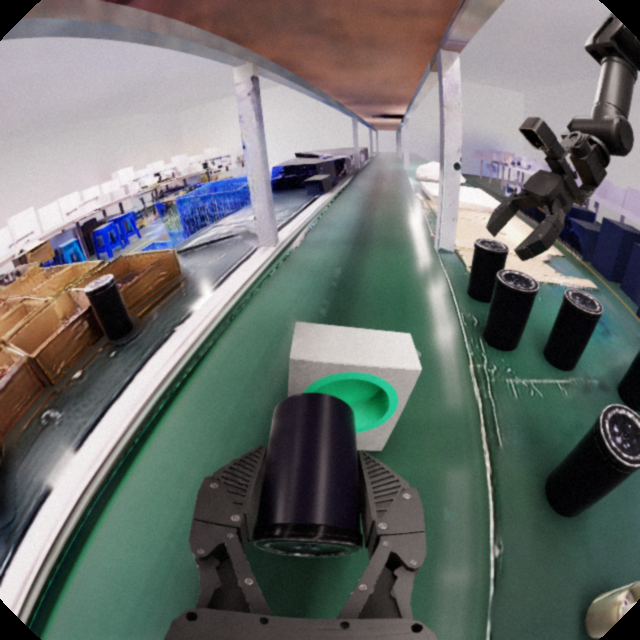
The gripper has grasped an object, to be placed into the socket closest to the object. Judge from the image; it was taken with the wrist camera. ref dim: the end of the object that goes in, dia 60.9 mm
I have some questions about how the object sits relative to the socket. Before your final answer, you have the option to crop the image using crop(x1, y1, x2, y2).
crop(180, 280, 480, 580)
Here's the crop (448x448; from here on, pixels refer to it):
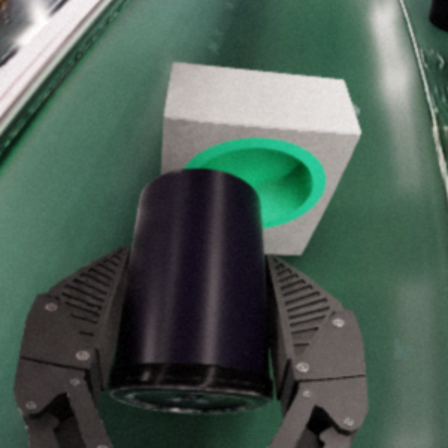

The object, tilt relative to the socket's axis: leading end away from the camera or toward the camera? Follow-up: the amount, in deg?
toward, 1°

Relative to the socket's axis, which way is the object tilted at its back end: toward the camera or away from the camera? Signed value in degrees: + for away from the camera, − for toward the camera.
1

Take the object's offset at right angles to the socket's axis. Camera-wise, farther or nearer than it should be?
Nearer

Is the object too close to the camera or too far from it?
Too close

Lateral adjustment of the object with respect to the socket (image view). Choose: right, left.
Right

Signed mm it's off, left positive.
26.6 mm

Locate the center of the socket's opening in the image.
x=252, y=189

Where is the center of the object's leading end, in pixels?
x=200, y=206

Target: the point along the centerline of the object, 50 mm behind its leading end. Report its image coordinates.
x=195, y=296

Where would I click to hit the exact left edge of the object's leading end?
x=140, y=204

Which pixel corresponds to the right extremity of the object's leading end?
x=261, y=206

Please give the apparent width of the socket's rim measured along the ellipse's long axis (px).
122 px

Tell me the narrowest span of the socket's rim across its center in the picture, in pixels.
75 px

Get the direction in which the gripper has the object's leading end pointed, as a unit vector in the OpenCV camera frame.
[0.03, -0.58, 0.81]

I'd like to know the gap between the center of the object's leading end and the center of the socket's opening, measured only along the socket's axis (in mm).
12.7 mm

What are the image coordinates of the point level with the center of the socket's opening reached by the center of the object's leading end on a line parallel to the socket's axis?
x=201, y=186

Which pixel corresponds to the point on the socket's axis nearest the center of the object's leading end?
x=253, y=209
